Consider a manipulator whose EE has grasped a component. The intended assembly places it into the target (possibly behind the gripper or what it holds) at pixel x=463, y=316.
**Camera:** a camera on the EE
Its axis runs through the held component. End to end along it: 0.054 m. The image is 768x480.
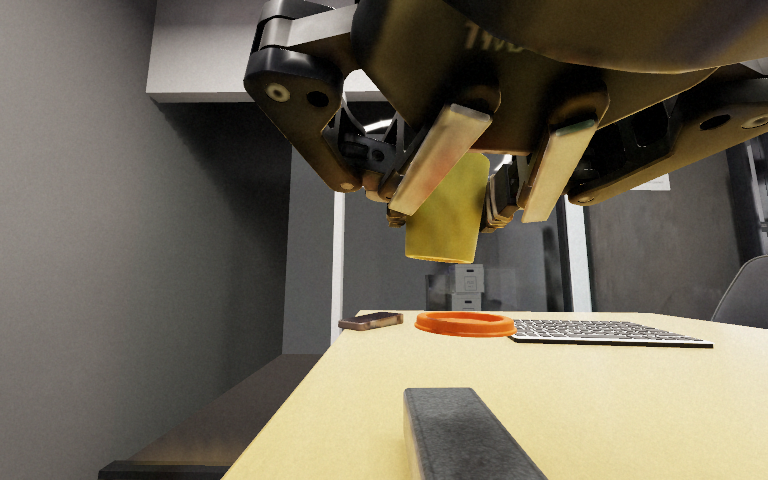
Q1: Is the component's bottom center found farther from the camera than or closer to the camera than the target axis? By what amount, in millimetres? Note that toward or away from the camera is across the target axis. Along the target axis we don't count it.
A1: Can't tell exactly from this view: somewhere between 18.0 mm closer and 1.0 mm closer. I'd look again from closer, or from another side.
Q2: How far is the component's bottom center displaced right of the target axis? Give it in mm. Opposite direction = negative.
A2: -12.5
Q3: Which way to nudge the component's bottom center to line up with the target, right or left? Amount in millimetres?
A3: Right, 12.5 mm
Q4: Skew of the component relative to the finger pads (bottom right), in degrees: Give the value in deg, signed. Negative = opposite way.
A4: -3
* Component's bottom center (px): [438, 259]
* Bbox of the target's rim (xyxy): [426, 312, 503, 322]
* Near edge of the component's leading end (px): [436, 257]
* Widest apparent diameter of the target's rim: 77 px
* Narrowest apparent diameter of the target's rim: 10 px
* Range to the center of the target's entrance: 16.7 cm
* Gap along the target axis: 30.0 mm
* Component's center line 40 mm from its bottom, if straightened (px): [437, 187]
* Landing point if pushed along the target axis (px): [439, 316]
